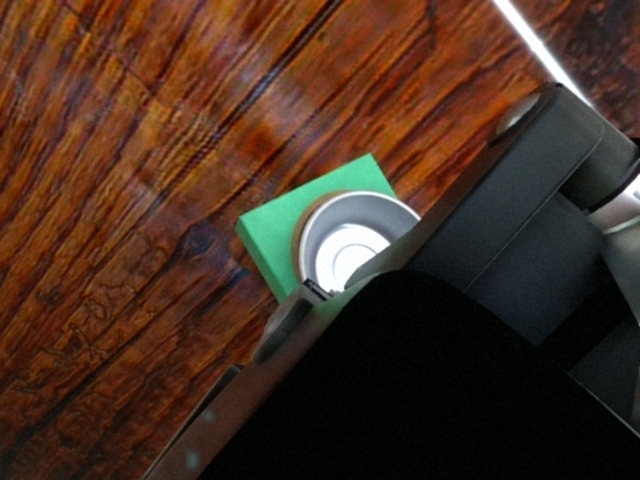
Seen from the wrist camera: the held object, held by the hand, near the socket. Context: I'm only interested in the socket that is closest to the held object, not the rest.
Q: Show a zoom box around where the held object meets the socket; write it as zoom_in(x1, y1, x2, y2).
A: zoom_in(200, 130, 450, 380)
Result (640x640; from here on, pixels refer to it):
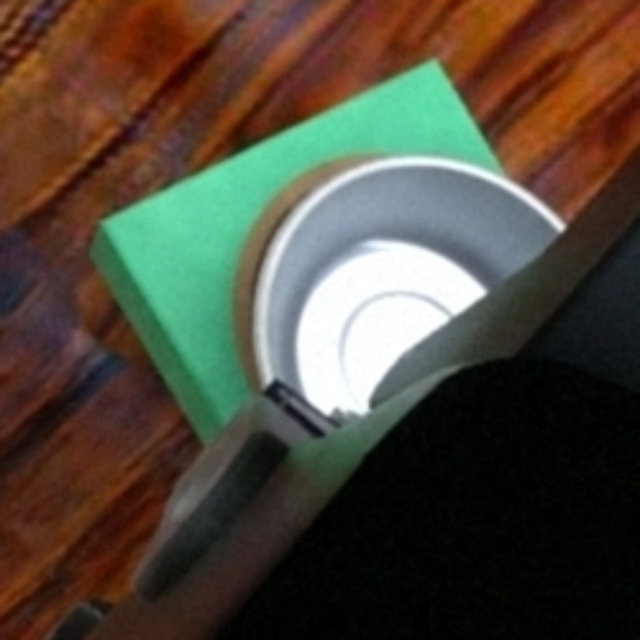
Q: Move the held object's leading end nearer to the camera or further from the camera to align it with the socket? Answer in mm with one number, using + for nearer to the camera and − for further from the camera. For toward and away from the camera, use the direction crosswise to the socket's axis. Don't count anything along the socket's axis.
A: -3.5
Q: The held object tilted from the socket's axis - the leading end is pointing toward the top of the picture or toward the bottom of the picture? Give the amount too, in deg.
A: 7° down
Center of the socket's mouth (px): (398, 315)
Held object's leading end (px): (407, 362)
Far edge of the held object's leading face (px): (510, 328)
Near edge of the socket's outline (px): (257, 355)
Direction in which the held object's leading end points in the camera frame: [-0.29, 0.32, 0.90]
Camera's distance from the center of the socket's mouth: 16.7 cm
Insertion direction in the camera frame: [-0.35, 0.21, 0.91]
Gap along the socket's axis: 4.1 mm
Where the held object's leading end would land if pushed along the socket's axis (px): (398, 364)
